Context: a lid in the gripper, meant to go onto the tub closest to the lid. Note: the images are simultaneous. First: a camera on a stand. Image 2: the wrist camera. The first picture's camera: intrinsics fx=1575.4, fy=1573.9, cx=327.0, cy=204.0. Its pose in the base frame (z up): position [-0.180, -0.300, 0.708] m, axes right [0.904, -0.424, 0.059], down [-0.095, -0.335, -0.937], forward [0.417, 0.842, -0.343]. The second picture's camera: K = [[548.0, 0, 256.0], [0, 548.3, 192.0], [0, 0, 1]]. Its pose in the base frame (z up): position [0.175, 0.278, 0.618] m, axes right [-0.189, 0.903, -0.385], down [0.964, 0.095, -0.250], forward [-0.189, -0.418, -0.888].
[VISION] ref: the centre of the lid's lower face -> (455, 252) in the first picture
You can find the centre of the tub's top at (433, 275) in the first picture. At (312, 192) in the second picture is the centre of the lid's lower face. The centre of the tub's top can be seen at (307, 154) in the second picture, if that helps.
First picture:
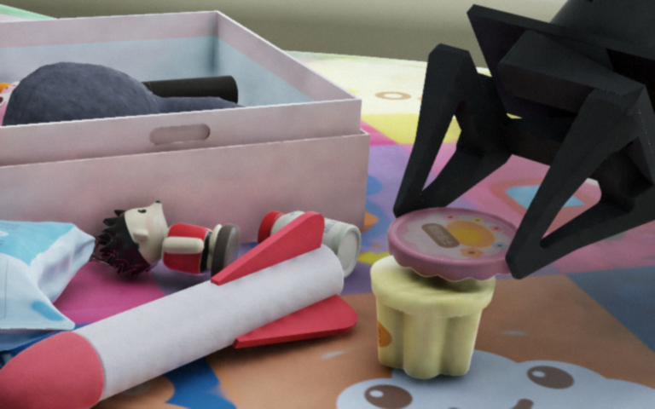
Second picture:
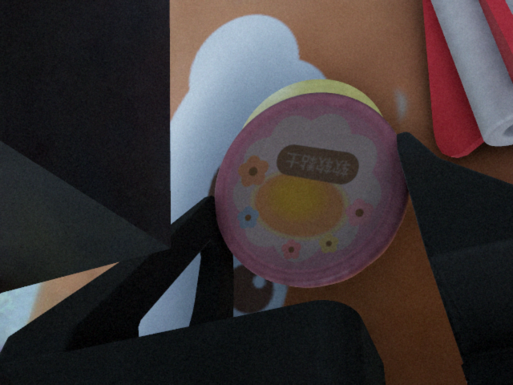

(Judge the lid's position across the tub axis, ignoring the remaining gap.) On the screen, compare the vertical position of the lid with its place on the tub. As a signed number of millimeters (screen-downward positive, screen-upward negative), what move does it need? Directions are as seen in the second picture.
-14.5 mm

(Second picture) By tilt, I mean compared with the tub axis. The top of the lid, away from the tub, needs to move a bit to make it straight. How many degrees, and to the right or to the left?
2° to the right

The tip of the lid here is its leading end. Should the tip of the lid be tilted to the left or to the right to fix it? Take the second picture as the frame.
The tip should be tilted to the left.

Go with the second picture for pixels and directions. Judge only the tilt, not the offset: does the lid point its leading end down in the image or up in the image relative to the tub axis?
down

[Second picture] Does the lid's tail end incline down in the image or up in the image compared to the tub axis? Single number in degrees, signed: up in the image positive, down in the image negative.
+3
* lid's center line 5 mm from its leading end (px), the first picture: (456, 241)
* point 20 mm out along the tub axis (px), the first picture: (437, 230)
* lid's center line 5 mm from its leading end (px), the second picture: (306, 187)
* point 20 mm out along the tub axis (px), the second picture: (286, 132)
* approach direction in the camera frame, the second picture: [0.39, 0.25, 0.89]
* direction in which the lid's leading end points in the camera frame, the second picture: [0.41, 0.30, 0.86]
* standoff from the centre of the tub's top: 6.4 mm
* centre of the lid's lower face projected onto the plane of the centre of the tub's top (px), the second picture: (318, 197)
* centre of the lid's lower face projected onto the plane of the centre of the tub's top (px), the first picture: (454, 266)
